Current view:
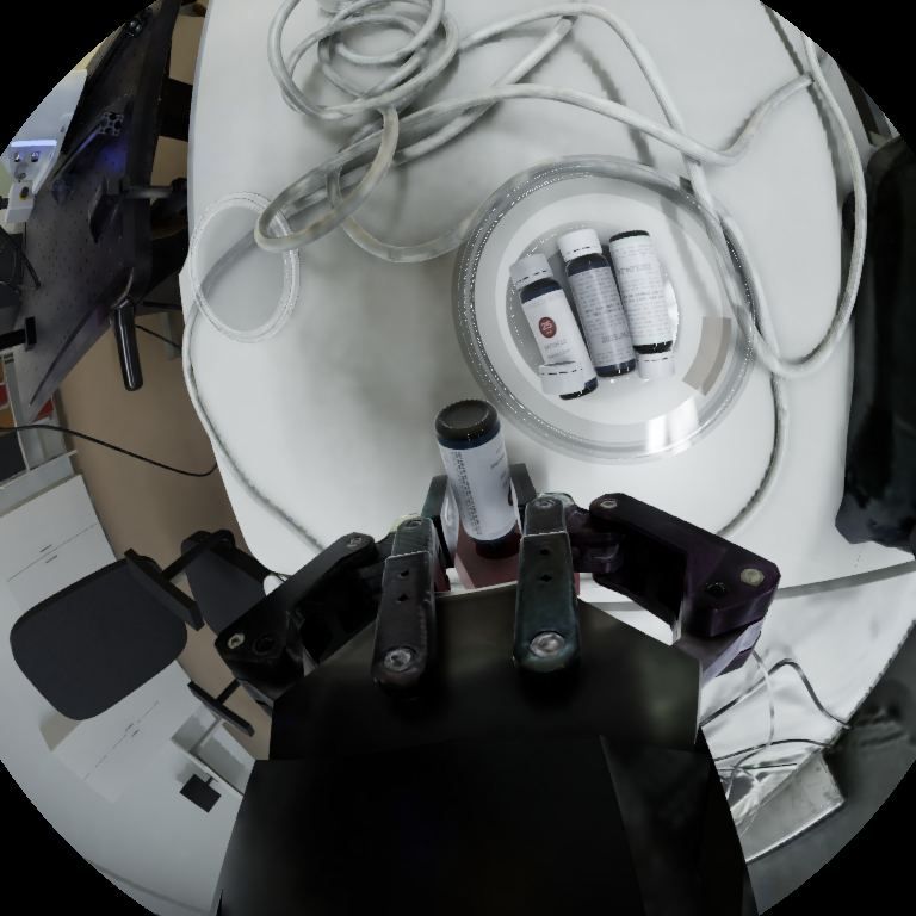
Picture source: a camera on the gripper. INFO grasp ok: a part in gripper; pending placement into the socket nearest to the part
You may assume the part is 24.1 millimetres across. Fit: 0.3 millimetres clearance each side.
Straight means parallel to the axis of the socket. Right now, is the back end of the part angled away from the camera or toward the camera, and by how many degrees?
Toward the camera, 20.0 degrees
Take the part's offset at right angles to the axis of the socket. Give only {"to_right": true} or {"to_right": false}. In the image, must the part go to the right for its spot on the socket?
{"to_right": true}
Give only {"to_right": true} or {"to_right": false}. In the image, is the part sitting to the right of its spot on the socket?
{"to_right": false}
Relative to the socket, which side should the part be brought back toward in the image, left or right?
Right
